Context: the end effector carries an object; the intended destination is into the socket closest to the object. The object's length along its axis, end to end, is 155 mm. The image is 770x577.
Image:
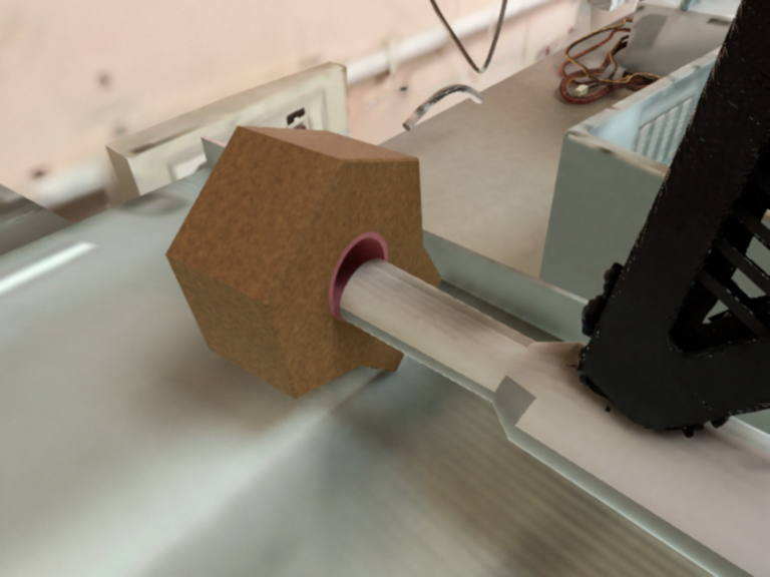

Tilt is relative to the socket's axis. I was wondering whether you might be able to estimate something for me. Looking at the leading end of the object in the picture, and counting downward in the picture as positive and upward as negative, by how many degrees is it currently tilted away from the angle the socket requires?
-5°
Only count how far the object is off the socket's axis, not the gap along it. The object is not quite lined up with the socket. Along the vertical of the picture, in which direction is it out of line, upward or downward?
Downward
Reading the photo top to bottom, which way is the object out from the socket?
Toward the bottom
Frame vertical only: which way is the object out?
Toward the bottom
